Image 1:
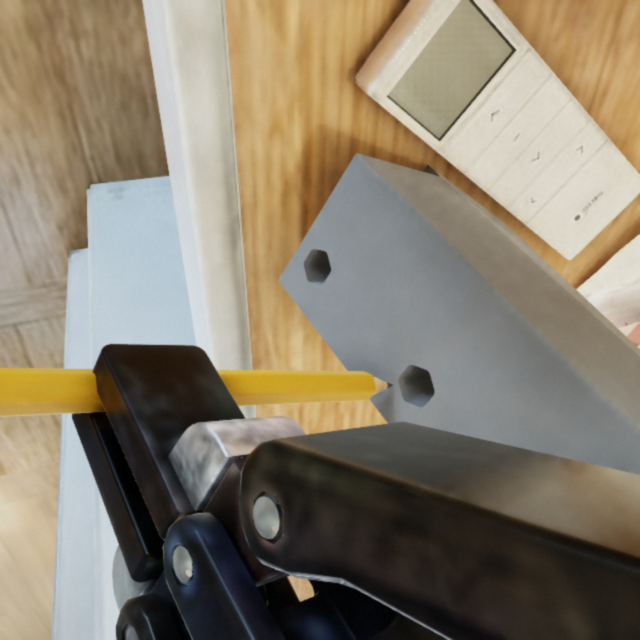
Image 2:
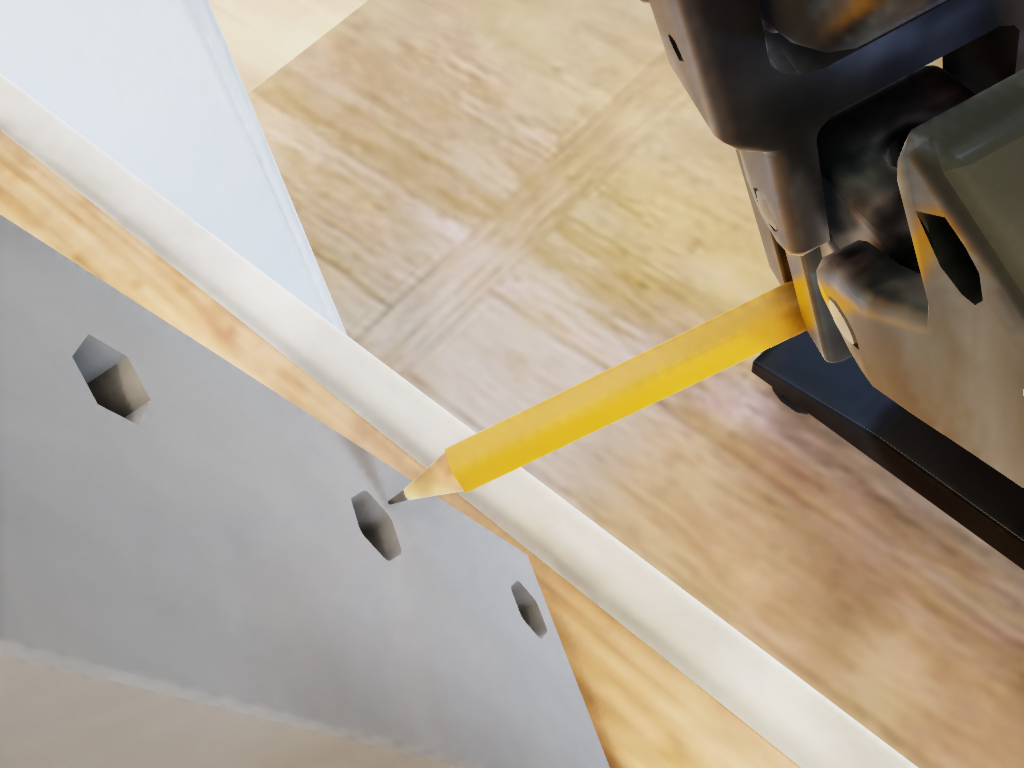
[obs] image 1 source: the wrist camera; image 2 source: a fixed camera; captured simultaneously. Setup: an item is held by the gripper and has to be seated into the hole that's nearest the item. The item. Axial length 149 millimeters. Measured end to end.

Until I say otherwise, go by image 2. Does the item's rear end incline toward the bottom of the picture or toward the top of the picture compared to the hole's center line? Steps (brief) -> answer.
Leading end at [388, 503]
50 mm back along its center line: [691, 357]
If it were straight, that would be at [676, 330]
The difference has a component of 30.4 px toward the bottom of the picture
At about 7.02 px/mm, that's 30.4 / 7.02 = 4.3 mm
Its rear end leans asin(4.3 / 50) = 5° that way, so its leading end points toward the top of the picture
=> down
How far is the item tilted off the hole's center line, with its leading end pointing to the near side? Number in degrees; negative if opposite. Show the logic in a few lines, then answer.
If it were straight, the item would be seen about 69° from end-on
It's seen about 73° from end-on
Its rear end leans 73 - 69 = 4° to the far side, so its leading end points to the near side
=> 4
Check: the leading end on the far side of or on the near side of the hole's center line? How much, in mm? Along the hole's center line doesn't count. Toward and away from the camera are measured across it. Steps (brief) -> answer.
Image 2: leading end at [388, 503], hole at [376, 524]
Image 1: leading end at [392, 385], hole at [415, 386]
Let g be the gap along the axis, d the offset away from image 2's camera, and s the offset downward in image 2
s ≈ -1.9 mm
In image 2 it looks 3.1 mm out along the axis: 0.93 g + 0.37 d = 3.1
In image 1 it looks 6.6 mm out along the axis: 0.56 g + 0.75 d - 0.35 s = 6.6
Solving: g = 0.3 mm, d = 7.7 mm
=> far side, 7.7 mm
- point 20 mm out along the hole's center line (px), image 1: [371, 395]
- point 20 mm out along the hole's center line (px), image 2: [492, 455]
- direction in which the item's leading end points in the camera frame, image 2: [-0.89, 0.44, 0.14]
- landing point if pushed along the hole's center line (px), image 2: [386, 504]
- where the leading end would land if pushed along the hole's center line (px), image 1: [392, 385]
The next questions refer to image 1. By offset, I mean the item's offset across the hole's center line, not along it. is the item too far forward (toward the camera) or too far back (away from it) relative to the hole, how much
too far back, 7.8 mm
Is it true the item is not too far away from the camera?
No
